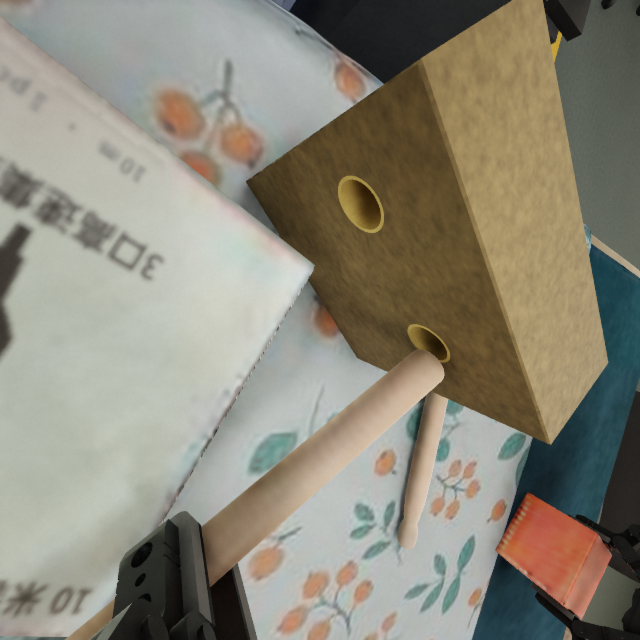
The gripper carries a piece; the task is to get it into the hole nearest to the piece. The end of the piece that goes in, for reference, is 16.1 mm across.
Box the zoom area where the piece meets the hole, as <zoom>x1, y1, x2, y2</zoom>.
<zoom>330, 290, 510, 470</zoom>
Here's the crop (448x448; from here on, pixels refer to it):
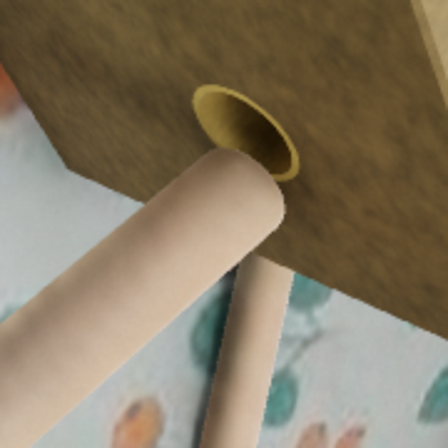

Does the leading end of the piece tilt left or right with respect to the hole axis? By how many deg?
right, 6 degrees

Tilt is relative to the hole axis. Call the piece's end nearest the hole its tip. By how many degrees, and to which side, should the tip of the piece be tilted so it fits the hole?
6° to the left
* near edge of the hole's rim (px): [261, 113]
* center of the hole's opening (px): [243, 133]
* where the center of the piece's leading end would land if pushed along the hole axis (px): [266, 166]

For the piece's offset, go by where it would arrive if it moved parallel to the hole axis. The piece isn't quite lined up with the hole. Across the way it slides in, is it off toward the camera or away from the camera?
away

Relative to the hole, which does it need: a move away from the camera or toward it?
toward
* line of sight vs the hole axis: 63 degrees
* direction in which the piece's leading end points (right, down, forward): [0.78, -0.56, 0.27]
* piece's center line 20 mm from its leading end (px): [172, 248]
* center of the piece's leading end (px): [258, 174]
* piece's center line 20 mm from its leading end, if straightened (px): [181, 257]
